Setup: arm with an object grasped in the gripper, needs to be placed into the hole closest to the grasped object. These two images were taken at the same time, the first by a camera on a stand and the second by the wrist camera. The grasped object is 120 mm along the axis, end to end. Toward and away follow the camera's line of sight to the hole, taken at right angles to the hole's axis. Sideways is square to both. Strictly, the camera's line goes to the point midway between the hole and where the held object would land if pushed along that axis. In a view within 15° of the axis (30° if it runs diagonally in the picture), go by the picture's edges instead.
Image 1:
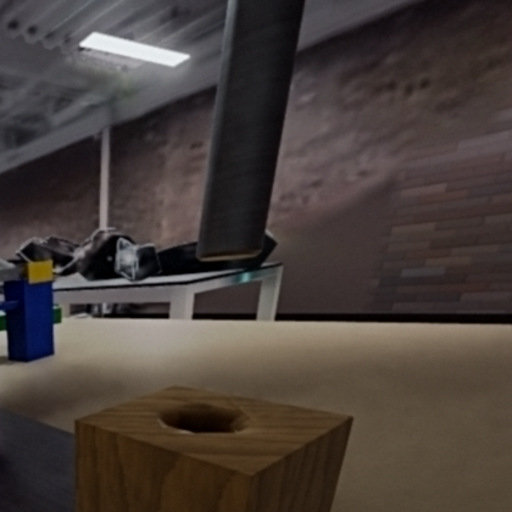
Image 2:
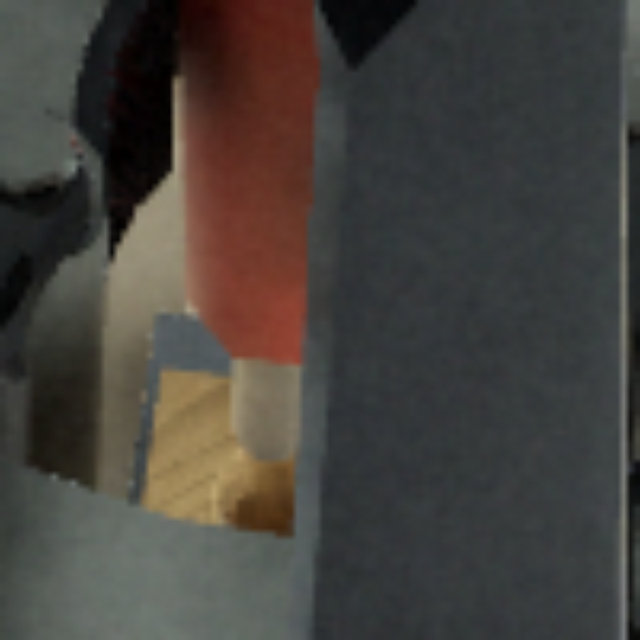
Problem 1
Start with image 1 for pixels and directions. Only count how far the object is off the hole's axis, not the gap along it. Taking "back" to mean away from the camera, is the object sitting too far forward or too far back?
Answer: too far back
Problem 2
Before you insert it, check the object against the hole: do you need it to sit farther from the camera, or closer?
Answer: Closer
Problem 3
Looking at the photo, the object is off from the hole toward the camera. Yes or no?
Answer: No
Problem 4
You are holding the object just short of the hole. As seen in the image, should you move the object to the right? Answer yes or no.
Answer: No
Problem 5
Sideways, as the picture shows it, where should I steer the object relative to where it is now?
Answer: Further left
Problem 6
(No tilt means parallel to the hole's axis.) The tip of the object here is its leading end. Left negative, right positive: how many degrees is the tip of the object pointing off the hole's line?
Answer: -2°
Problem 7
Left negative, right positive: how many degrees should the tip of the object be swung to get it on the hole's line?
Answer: 2°
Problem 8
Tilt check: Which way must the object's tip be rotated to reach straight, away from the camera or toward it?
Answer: The tip must be rotated 5° away from the camera.
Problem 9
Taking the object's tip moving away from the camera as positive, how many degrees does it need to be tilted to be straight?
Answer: 5°
